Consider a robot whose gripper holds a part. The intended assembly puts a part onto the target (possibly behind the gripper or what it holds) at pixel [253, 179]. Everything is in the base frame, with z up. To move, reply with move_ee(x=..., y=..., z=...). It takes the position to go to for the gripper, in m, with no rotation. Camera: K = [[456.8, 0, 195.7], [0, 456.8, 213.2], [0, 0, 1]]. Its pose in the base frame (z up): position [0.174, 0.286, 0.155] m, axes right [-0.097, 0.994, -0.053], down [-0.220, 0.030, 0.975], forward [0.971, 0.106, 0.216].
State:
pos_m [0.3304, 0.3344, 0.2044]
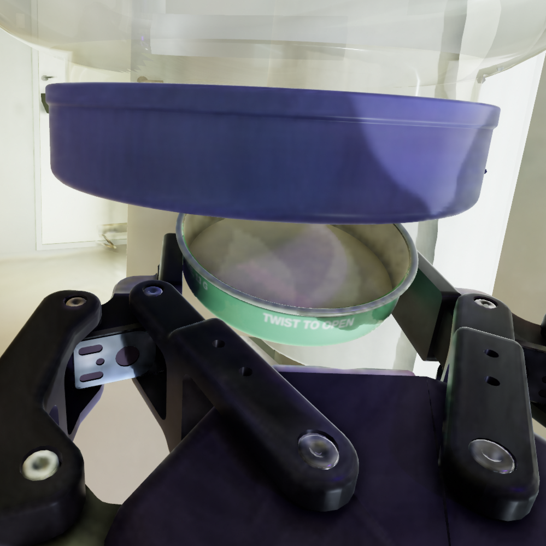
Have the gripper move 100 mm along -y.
move_ee(x=0.3304, y=0.2344, z=0.2044)
